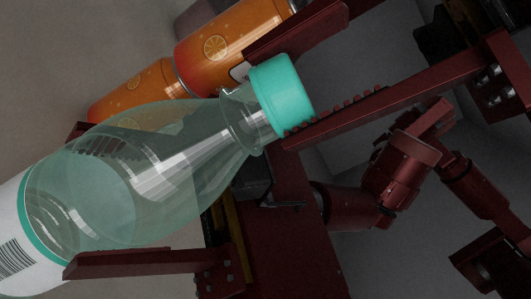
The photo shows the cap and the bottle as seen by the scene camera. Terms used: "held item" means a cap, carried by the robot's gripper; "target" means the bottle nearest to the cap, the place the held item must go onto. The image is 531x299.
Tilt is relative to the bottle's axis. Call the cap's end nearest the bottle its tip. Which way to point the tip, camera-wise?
Away from the camera.

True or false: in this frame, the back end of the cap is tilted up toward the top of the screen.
False

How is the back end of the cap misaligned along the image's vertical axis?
Tilted down

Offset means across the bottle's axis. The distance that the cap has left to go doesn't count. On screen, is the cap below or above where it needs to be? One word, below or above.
above
